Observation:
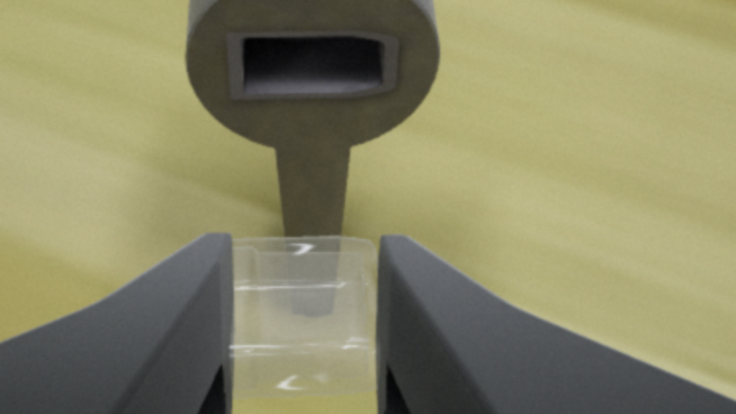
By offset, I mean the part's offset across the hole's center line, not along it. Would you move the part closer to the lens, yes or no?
No
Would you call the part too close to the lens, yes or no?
Yes
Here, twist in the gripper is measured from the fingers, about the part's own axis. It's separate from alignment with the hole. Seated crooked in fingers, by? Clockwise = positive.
-2°
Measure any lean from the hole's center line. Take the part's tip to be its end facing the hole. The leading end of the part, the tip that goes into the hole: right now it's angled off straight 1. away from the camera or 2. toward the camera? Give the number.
1
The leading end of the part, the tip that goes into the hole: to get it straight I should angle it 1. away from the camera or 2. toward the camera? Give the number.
2
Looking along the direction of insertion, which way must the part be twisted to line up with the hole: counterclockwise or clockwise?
clockwise
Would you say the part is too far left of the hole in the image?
Yes
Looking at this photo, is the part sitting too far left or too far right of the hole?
It's sitting too far left.
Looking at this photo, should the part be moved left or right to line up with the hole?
It should be moved right.
